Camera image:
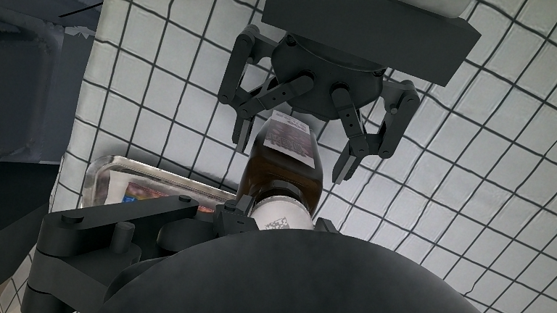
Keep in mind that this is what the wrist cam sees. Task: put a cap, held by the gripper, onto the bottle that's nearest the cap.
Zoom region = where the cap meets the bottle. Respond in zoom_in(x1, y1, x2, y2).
zoom_in(210, 150, 330, 270)
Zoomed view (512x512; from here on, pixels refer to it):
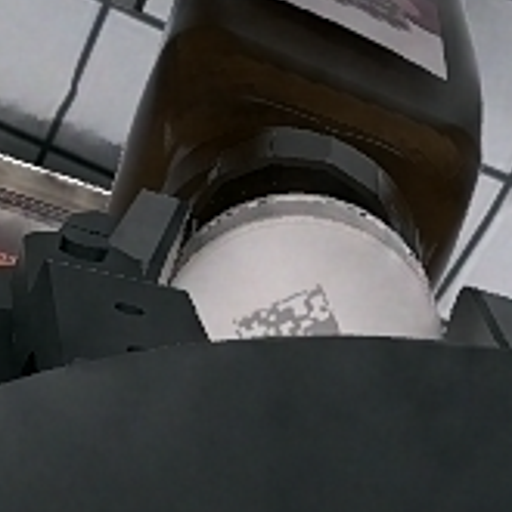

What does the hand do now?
Swing the cap's tail end 3° left and 17° to the far side, pivoting on its leading end. Move the cap 2 mm left and 2 mm to the near side. Then slide it straight on.

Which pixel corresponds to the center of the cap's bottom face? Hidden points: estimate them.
(295, 334)

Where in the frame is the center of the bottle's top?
(289, 255)

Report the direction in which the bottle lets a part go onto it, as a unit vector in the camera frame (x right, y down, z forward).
[0.07, -0.33, 0.94]

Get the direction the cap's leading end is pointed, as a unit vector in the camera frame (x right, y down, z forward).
[-0.01, -0.04, 1.00]

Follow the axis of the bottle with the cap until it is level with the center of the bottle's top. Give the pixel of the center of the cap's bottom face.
(303, 267)

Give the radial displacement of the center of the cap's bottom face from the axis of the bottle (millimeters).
3
